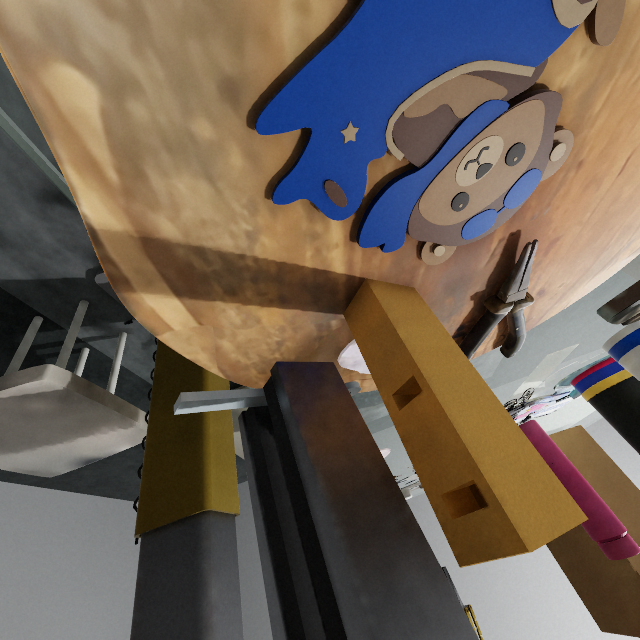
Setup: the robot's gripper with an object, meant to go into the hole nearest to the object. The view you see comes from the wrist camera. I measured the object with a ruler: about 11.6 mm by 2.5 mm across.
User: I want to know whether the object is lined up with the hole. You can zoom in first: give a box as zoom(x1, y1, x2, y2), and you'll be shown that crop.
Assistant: zoom(290, 310, 430, 450)
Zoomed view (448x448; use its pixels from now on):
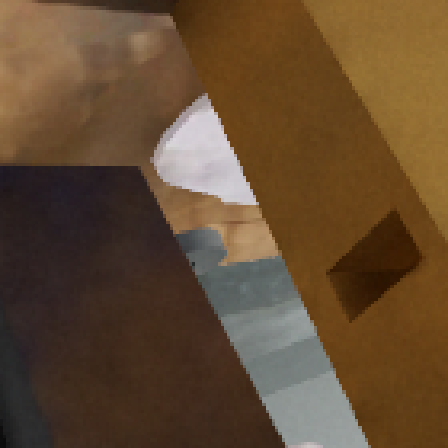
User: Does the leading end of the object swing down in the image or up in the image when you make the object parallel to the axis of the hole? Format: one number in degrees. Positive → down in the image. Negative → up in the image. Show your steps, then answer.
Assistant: Leading end at x=213, y=256
10 mm back along its center line: x=153, y=261
If it were straight, that would be at x=146, y=259
The difference has a component of 2.3 px down in the image
At about 8.56 px/mm, that's 2.3 / 8.56 = 0.3 mm
Its rear end leans asin(0.3 / 10) = 2° that way, so its leading end points up in the image
=> 2
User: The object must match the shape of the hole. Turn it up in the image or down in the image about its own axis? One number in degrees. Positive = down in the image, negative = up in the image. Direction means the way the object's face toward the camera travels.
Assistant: -6
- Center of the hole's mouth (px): x=372, y=266
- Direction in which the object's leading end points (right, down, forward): [0.79, 0.10, 0.60]
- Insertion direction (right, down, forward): [0.88, 0.09, 0.47]
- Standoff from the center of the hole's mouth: 26.5 mm
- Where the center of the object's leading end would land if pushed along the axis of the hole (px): x=366, y=250
